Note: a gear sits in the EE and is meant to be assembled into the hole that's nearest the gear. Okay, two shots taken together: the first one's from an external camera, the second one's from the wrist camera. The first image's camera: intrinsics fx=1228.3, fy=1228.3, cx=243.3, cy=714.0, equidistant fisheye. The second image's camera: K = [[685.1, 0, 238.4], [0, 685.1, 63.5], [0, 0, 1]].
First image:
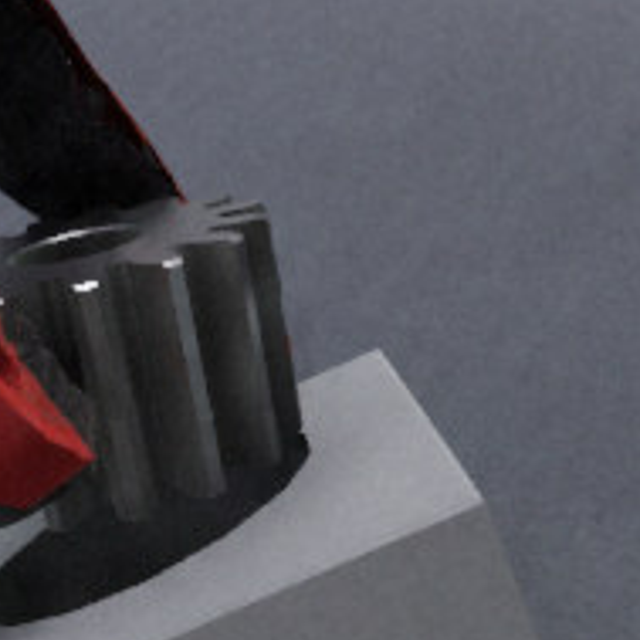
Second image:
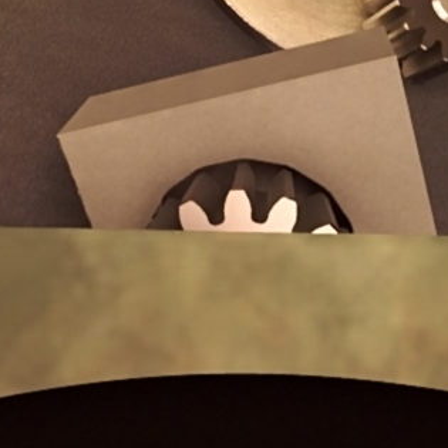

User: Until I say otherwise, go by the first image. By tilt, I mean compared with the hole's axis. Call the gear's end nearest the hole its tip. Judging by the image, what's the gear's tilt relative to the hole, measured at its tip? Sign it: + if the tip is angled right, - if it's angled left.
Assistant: -14°

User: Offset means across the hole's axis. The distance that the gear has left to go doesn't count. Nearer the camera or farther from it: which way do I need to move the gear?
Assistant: Farther from it.

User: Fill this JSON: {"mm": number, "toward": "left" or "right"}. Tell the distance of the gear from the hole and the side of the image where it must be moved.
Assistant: {"mm": 2.3, "toward": "left"}

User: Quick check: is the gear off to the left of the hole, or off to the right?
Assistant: It's off to the right.

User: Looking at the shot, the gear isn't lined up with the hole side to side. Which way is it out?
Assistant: Right

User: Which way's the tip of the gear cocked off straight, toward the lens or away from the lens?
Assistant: Away

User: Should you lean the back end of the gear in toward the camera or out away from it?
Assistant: away

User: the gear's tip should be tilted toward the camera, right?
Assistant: yes
